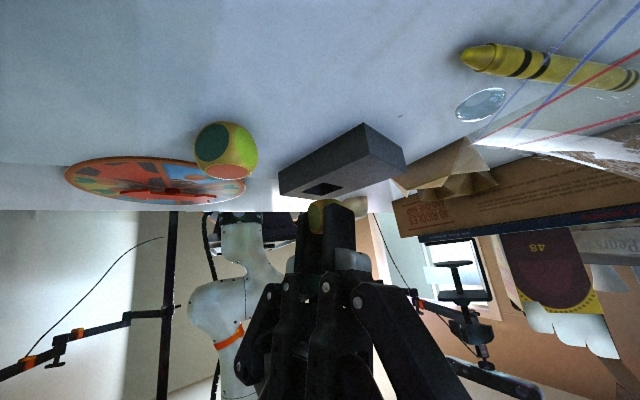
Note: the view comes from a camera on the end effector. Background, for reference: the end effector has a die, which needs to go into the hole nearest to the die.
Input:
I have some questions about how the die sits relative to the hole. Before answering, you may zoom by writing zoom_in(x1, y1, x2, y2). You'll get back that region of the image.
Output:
zoom_in(270, 140, 370, 240)
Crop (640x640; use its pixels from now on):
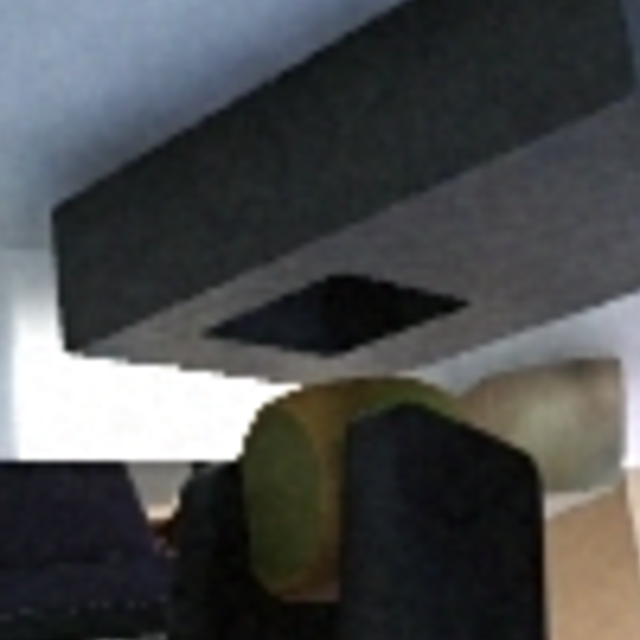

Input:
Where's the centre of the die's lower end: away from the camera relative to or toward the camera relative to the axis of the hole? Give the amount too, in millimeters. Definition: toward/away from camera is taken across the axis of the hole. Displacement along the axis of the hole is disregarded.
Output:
Can't tell exactly from this view: probably between 5.0 mm toward and 5.0 mm away. I'd look again from closer, or from another side.

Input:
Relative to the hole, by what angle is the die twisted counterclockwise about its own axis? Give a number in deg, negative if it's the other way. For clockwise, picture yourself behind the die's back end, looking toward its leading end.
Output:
15

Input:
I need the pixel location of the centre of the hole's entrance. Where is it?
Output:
(336, 318)

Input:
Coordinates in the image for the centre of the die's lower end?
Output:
(347, 401)

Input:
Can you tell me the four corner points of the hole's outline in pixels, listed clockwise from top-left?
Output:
(193, 334), (340, 271), (477, 303), (332, 357)

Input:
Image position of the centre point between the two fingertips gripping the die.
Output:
(351, 467)

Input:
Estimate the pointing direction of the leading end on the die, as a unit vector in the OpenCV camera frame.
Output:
[-0.12, -0.96, 0.26]

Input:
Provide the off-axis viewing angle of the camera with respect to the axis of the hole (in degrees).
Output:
73

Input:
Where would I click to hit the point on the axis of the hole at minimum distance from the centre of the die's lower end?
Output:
(347, 401)

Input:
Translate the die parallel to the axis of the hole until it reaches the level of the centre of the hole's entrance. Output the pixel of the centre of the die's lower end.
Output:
(336, 318)
